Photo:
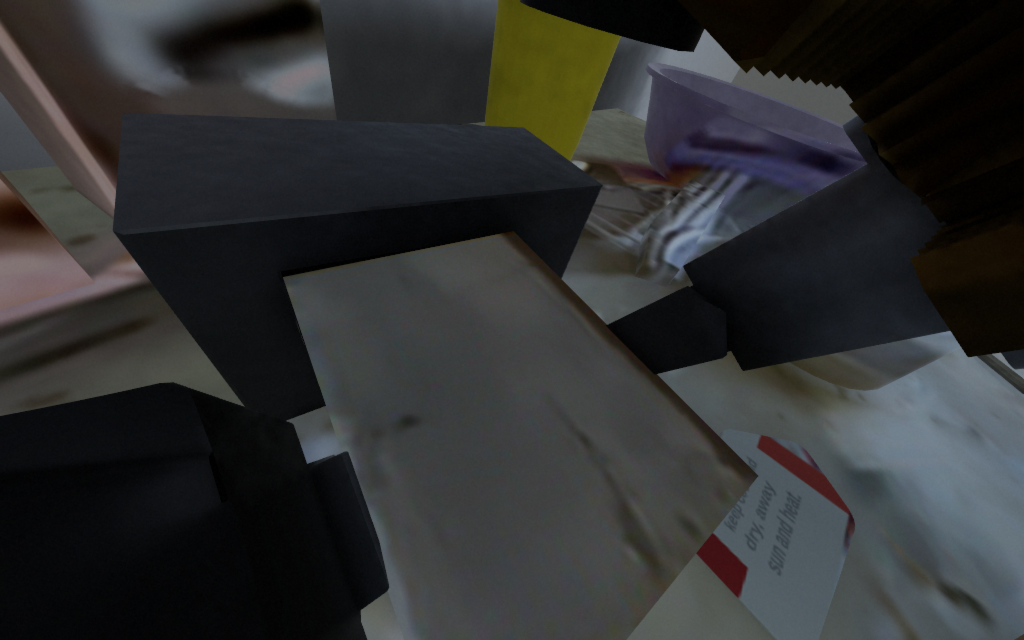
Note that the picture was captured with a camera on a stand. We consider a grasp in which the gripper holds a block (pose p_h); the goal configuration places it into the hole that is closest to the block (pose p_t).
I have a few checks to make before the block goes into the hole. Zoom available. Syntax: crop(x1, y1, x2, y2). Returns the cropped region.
crop(140, 80, 700, 640)
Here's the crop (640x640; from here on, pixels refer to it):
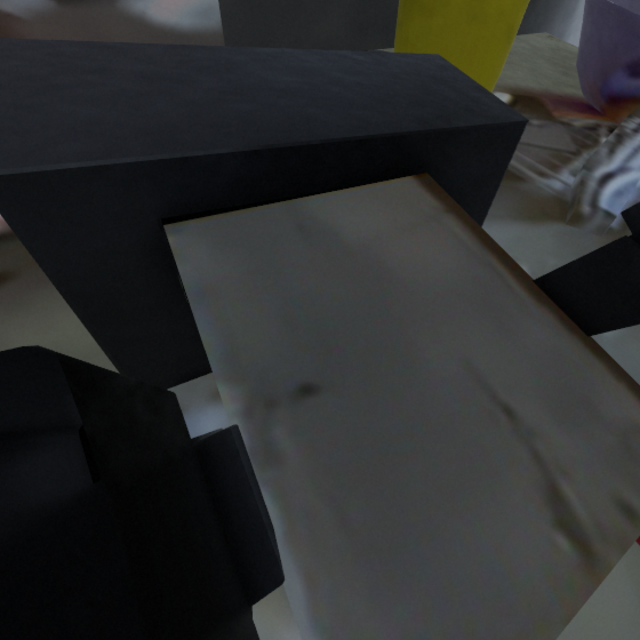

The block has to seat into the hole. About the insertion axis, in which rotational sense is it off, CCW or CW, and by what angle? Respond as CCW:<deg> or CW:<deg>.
CCW:2

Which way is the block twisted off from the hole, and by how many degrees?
Counterclockwise, 2°

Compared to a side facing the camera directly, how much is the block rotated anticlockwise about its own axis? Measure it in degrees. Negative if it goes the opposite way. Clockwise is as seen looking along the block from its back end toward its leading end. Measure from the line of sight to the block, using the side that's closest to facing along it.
-23

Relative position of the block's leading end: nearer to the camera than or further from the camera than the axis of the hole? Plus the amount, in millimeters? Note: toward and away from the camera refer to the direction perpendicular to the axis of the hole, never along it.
0.1 mm nearer

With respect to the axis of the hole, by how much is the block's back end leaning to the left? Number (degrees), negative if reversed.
-1
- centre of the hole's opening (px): [315, 234]
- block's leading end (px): [319, 235]
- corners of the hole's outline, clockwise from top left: [156, 219], [425, 173], [407, 243], [188, 304]
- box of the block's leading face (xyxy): [163, 172, 426, 306]
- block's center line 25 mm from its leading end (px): [360, 298]
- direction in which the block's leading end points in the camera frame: [-0.55, -0.68, 0.48]
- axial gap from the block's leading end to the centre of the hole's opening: 0.9 mm
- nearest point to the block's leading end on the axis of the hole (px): [316, 236]
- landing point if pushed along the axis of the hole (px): [317, 233]
